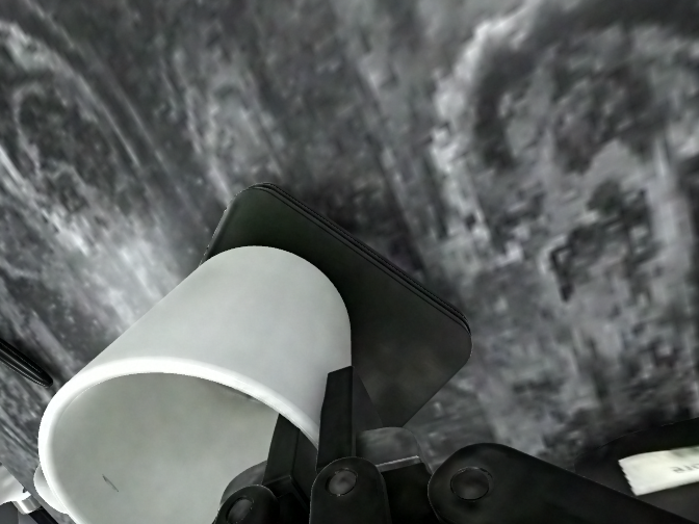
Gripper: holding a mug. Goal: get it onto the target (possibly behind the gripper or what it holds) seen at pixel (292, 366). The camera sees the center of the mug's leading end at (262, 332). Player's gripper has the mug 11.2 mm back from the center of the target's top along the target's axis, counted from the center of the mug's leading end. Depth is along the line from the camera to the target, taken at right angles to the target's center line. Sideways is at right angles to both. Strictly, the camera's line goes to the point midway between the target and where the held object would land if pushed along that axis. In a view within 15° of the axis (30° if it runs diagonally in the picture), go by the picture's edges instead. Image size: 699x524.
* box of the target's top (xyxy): [142, 172, 490, 501]
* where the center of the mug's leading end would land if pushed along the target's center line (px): (269, 323)

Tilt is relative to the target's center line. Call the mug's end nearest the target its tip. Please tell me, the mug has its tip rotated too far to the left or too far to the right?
Too far to the left.

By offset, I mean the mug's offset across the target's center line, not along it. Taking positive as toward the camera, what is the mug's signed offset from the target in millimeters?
+14 mm

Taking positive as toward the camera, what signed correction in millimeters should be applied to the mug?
-14 mm

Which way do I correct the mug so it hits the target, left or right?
right

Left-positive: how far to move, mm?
-20 mm

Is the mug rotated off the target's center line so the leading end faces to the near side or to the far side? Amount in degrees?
near side, 0.5 degrees
